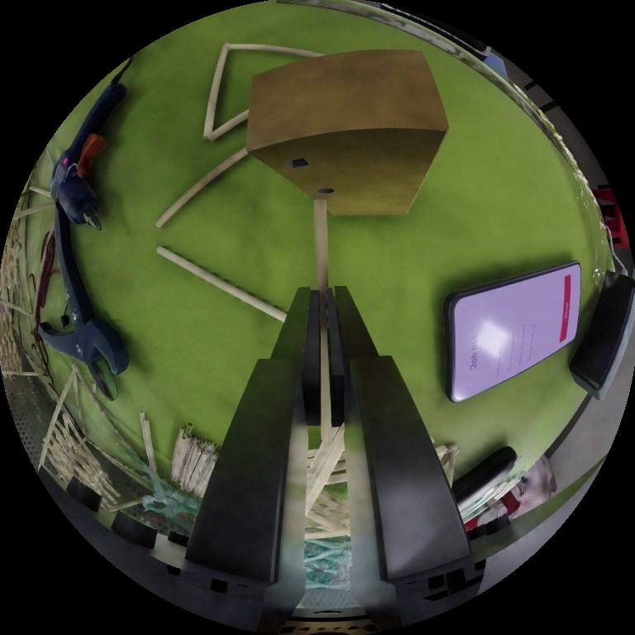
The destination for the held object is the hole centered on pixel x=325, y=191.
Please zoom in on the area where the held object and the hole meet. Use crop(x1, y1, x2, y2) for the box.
crop(260, 160, 410, 310)
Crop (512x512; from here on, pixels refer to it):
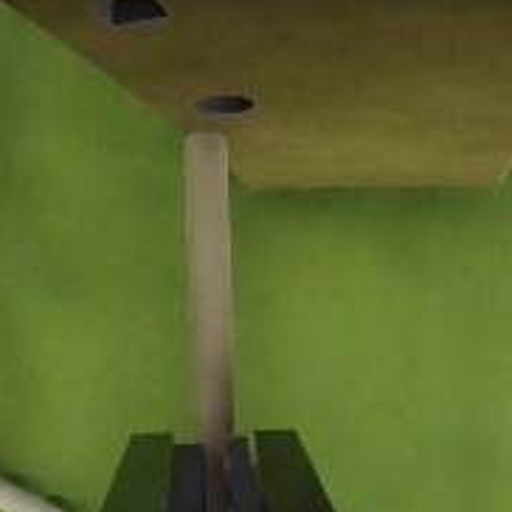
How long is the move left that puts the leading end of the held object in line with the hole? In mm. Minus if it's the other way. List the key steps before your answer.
Leading end at (204, 135), hole at (222, 105)
Gap along the axis ≈ 0.2 mm
Pushed straight in, it lands at (204, 133)
Its miss has a component of 18.9 px left
Scale that way ≈ 10.6 px/mm
Offset = 18.9 / 10.6 = 1.8 mm
So: -1.8
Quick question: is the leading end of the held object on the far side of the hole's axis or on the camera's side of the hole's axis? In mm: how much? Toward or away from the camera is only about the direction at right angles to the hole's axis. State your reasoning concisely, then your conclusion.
Leading end at (204, 135), hole at (222, 105)
Gap along the axis ≈ 0.2 mm
Pushed straight in, it lands at (204, 133)
Its miss has a component of 27.7 px away from the camera
Scale that way ≈ 2.91 px/mm
Offset = 27.7 / 2.91 = 9.5 mm
So: far side, 9.5 mm
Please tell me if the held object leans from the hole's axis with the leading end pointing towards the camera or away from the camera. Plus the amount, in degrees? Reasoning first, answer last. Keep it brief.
If it were straight, the held object would be seen about 74° from end-on
It's seen about 73° from end-on
Its rear end leans 74 - 73 = 1° towards the camera, so its leading end points away from the camera
So: away, 1°
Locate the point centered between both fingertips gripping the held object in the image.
(215, 504)
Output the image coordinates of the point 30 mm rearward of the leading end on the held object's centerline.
(214, 427)
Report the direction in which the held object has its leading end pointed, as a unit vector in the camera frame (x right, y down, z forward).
[-0.03, -0.97, -0.23]
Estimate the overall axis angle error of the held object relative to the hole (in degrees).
1°
